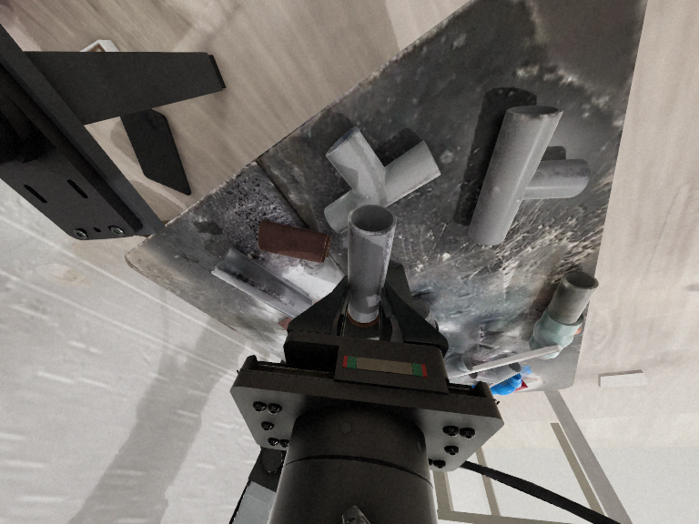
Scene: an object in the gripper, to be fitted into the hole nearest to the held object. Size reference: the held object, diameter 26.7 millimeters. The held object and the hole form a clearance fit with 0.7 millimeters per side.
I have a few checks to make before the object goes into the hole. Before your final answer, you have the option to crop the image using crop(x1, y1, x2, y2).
crop(250, 220, 390, 360)
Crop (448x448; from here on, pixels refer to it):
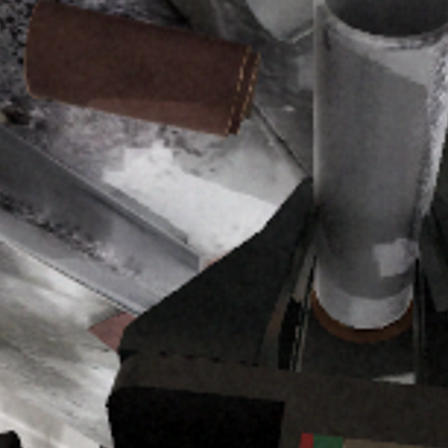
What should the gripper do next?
Tilt the object's rear end 13 deg left and 9 deg farther from the camera, pivoting on its leading end. Shift the object 1.4 mm right and 4.5 mm farther from the camera. Then slide it straight in.
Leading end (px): (364, 284)
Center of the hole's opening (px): (370, 287)
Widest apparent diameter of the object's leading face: 99 px
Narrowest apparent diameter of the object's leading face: 86 px
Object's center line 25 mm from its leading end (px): (369, 231)
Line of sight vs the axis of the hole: 37 deg
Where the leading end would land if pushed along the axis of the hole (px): (370, 301)
